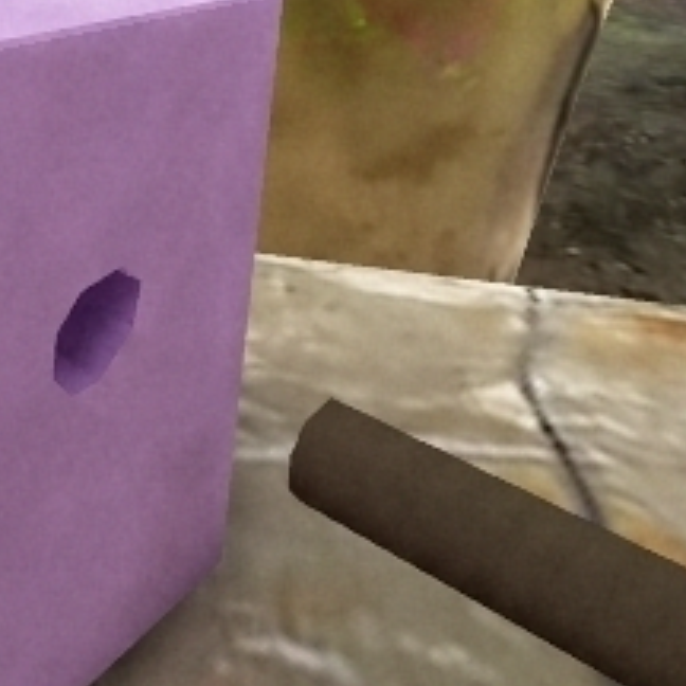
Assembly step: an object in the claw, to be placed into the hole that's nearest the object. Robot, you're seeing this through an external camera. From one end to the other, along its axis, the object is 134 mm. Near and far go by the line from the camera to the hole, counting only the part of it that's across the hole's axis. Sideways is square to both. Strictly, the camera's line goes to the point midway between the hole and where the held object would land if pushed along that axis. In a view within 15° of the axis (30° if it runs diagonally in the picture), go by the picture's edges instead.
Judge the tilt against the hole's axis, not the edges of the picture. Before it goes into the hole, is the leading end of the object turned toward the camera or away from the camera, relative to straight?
away
